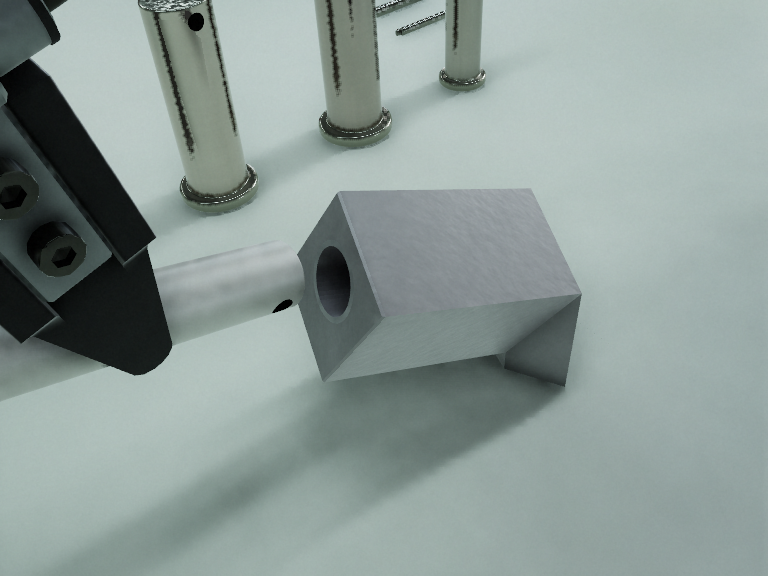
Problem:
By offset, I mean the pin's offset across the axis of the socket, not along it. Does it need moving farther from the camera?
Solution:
No.

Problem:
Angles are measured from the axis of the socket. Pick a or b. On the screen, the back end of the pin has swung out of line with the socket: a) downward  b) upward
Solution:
a

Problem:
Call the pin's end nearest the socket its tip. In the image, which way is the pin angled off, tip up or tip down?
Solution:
Tip up

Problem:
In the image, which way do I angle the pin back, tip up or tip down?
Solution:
Tip down

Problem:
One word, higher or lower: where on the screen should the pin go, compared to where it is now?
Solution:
lower

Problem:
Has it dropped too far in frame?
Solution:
No

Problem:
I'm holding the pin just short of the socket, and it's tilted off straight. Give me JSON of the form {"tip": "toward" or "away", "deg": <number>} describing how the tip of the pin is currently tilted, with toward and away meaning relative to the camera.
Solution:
{"tip": "away", "deg": 12}

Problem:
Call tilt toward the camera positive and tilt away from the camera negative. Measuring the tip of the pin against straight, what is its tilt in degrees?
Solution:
-12°
